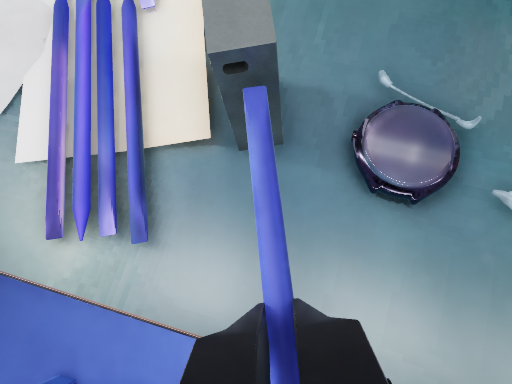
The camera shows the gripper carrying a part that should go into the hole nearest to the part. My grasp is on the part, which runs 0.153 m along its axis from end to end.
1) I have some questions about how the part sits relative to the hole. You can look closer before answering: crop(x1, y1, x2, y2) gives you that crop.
crop(190, 50, 310, 170)
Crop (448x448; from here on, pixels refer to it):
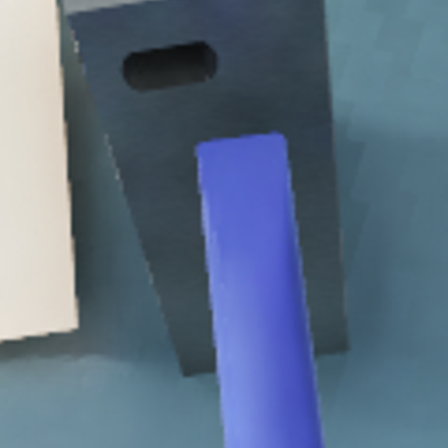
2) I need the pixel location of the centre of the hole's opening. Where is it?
(170, 67)
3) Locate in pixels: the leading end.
(240, 139)
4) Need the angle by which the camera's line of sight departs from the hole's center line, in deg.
55
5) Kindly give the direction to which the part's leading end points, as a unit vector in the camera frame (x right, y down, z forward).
[-0.09, -0.89, 0.44]
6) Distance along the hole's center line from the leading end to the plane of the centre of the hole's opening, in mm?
7 mm
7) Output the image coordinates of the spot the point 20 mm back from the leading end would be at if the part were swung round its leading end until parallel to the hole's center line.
(267, 331)
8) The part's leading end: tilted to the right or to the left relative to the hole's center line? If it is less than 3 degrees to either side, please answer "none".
none
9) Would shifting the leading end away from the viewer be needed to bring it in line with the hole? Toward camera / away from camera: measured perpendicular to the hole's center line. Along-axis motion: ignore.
no
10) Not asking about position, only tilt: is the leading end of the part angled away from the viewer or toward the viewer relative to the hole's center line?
away
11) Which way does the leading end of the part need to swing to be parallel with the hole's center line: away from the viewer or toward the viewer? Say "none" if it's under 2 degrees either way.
toward
